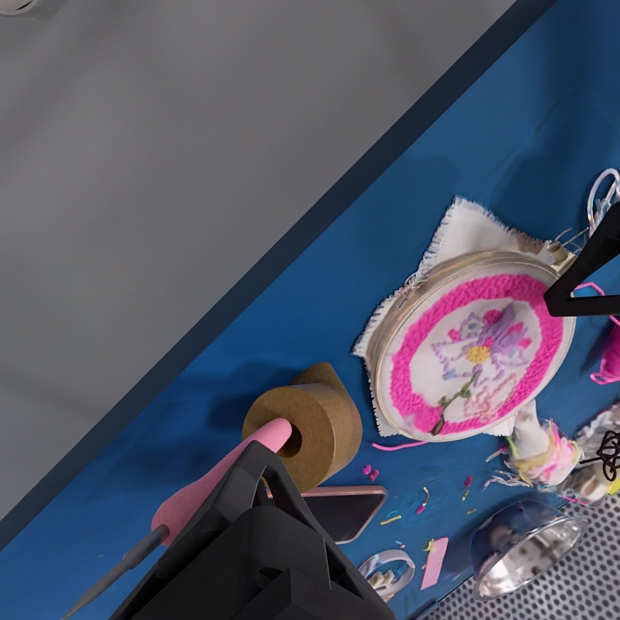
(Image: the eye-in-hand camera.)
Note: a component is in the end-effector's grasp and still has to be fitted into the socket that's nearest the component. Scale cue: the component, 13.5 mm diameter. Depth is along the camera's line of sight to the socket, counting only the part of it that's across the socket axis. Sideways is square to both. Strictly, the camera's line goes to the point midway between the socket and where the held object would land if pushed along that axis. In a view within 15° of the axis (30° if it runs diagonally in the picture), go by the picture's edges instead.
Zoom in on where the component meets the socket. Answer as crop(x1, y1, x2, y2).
crop(230, 390, 330, 490)
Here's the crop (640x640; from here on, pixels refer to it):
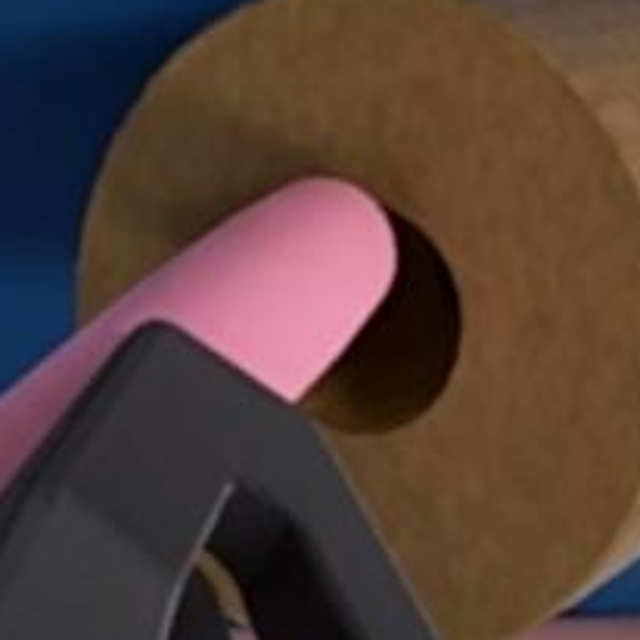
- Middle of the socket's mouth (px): (358, 317)
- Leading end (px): (331, 245)
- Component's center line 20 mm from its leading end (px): (240, 324)
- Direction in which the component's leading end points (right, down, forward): [0.27, -0.02, 0.96]
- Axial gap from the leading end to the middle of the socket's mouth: 3.2 mm
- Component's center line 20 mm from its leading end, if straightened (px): (207, 281)
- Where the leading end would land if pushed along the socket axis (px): (349, 239)
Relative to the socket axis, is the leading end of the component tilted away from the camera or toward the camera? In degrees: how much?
Away, 4°
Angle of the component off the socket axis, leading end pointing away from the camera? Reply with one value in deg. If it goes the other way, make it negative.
4
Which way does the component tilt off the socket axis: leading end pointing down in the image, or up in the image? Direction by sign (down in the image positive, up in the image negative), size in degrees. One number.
-10
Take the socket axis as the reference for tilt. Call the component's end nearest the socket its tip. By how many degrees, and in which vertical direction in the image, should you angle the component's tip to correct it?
10° down
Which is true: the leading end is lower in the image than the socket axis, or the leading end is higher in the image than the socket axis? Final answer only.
Higher
